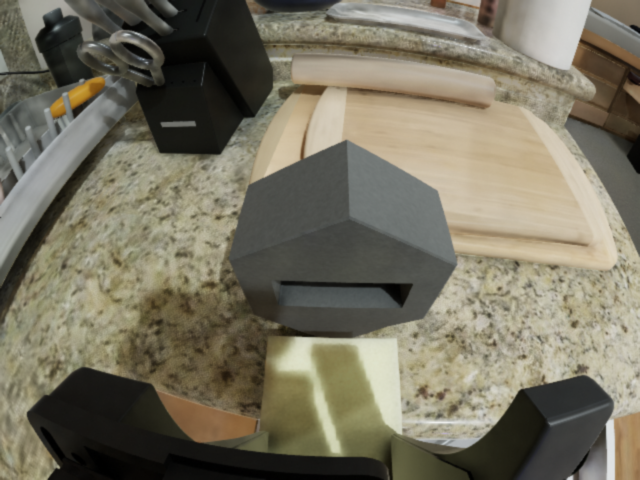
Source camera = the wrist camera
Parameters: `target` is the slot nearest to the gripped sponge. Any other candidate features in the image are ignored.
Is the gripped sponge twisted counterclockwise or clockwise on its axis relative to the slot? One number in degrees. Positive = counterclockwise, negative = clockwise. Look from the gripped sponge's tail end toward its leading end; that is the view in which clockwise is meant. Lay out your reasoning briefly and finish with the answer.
Across its leading end, its midline runs from x=271, y=341 to x=392, y=344
Matched to the slot, that would run from x=271, y=341 to x=392, y=344
So it's rolled about 0°
Final answer: 0

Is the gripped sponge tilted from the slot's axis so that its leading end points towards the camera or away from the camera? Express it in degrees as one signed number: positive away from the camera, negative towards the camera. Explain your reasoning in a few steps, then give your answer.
If it were straight, the gripped sponge would be seen about 71° from end-on
It's seen about 72° from end-on
Its tail end leans 72 - 71 = 1° away from the camera, so its leading end points towards the camera
Final answer: -1

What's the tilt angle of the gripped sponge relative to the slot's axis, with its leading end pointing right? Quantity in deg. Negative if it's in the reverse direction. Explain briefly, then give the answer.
Leading end at x=332, y=344
50 mm back along its center line: x=330, y=435
If it were straight, that would be at x=329, y=435
The difference has a component of 0.4 px right
At about 2.02 px/mm, that's 0.4 / 2.02 = 0.2 mm
Its tail end leans asin(0.2 / 50) = 0° that way
Final answer: 0

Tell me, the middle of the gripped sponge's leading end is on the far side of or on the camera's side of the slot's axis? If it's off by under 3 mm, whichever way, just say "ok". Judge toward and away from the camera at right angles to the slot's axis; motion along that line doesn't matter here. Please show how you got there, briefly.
Leading end at x=332, y=344, slot at x=341, y=296
Gap along the axis ≈ 22.2 mm
Pushed straight in, it lands at x=333, y=308
Its miss has a component of 12.5 px away from the camera
Scale that way ≈ 0.8 px/mm
Offset = 12.5 / 0.8 = 15.6 mm
Final answer: Far side

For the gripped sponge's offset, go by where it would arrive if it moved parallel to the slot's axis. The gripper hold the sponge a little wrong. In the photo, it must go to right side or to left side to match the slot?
Right side

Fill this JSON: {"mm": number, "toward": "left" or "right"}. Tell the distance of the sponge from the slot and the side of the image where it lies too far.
{"mm": 4.7, "toward": "left"}

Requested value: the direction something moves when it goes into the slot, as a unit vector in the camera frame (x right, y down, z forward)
[0.04, -0.79, 0.61]

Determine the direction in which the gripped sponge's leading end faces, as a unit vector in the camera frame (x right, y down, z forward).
[0.04, -0.79, 0.61]

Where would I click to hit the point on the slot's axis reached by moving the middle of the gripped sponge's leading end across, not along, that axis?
x=341, y=334
